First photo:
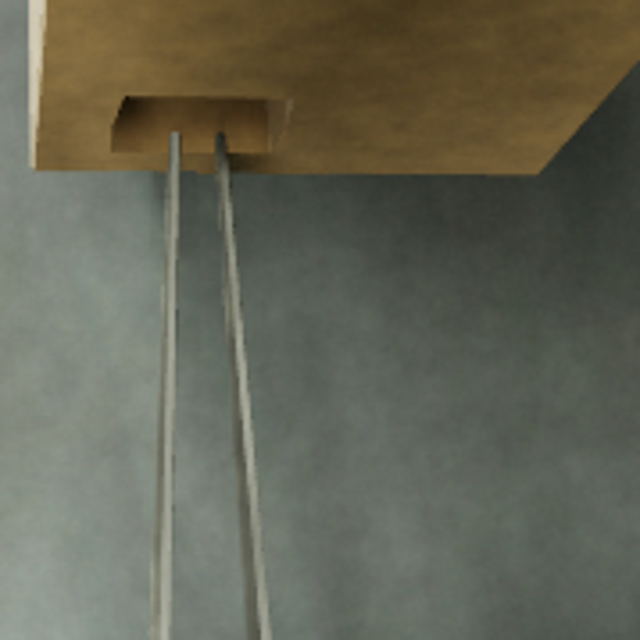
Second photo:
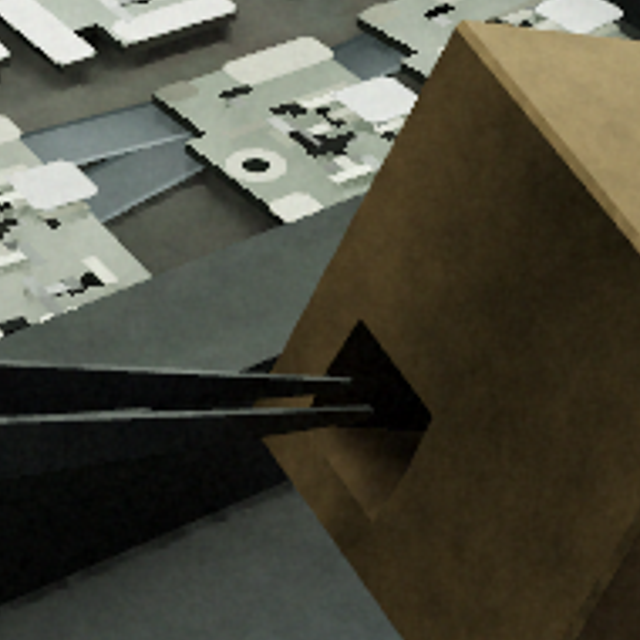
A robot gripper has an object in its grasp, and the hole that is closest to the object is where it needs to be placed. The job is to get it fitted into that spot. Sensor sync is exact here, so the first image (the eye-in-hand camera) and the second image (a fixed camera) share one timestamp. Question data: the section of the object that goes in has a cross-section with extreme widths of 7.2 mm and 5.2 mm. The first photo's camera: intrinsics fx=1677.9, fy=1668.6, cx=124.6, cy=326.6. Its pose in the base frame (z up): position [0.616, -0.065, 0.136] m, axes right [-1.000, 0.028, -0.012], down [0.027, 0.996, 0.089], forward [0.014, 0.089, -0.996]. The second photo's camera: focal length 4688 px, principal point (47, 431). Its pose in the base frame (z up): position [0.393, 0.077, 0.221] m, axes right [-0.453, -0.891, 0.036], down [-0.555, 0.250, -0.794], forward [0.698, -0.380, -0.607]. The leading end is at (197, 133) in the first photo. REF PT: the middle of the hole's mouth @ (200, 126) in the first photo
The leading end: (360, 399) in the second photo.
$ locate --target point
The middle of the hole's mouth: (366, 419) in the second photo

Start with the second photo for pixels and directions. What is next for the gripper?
Swing the object's back end 5 degrees up in the image and 4 degrees closer to the camera, pivoting on its leading end. Then slide it straight in.
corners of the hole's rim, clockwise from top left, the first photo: (118, 96), (299, 98), (274, 153), (107, 152)
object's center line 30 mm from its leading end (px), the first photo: (206, 592)
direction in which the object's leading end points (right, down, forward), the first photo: [-0.01, -0.99, 0.15]
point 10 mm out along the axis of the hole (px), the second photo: (252, 413)
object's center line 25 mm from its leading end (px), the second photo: (52, 415)
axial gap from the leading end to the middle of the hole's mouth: 1.1 mm
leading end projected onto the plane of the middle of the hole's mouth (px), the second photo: (372, 400)
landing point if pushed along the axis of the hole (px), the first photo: (196, 117)
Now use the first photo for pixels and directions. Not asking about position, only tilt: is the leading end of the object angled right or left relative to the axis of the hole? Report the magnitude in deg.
right, 1 degree
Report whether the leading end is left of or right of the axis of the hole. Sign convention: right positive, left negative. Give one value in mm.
-0.2
